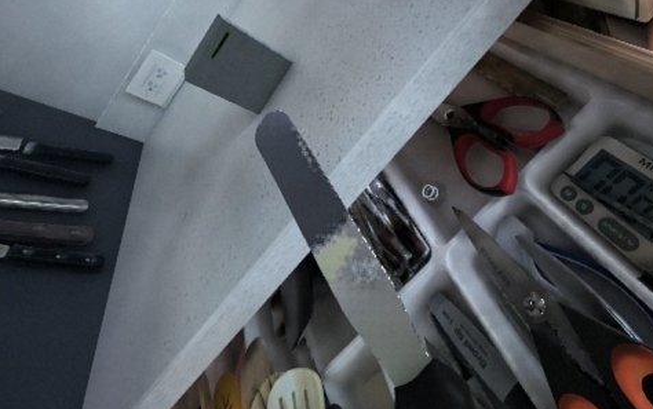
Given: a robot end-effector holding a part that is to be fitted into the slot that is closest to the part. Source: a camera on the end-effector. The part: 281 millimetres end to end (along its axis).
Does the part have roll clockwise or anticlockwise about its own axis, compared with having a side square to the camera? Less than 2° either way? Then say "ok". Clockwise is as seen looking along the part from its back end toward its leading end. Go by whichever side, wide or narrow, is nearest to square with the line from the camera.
Anticlockwise
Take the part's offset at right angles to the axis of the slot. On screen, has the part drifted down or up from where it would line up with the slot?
Down
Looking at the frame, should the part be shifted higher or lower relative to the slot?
Higher
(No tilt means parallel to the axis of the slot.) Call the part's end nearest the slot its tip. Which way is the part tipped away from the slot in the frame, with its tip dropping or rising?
rising
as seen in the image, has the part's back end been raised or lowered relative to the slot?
it's been lowered.
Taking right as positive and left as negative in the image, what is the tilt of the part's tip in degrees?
-8°
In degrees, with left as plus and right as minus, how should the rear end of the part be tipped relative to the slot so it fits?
+8°
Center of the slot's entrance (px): (220, 45)
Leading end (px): (264, 118)
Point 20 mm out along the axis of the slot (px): (222, 50)
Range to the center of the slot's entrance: 36.6 cm
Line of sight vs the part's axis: 55°
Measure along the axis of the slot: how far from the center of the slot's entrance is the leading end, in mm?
Hard to tell when looking along the axis: probably 147 to 185 mm. A look from the side would settle it.
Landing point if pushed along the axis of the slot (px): (224, 49)
